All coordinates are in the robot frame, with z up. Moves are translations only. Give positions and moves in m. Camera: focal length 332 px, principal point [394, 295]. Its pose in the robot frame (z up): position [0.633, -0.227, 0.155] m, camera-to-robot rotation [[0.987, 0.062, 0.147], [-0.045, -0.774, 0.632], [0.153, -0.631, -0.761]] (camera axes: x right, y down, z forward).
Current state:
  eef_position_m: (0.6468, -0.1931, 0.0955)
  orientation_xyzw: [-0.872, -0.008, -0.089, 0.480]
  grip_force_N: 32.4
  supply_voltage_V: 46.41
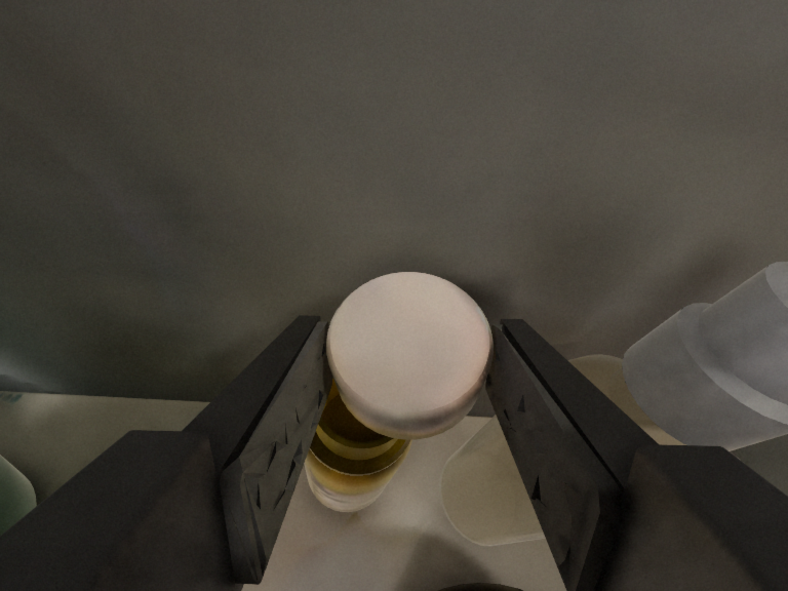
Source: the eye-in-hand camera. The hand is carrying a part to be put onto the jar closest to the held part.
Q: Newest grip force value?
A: 32.4 N

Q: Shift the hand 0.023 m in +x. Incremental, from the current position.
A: (0.0230, 0.0000, 0.0000)

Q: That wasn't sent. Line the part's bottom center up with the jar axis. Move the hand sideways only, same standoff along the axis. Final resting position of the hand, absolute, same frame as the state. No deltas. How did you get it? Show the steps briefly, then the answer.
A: Now at (0.6468, -0.1931, 0.0955)
Move by (-0.0082, 0.0007, 0.0000)
x: 0.6468 - 0.0082 = 0.6386
y: -0.1931 + 0.0007 = -0.1924
z: 0.0955 + 0.0000 = 0.0955
Final answer: (0.6386, -0.1924, 0.0955)
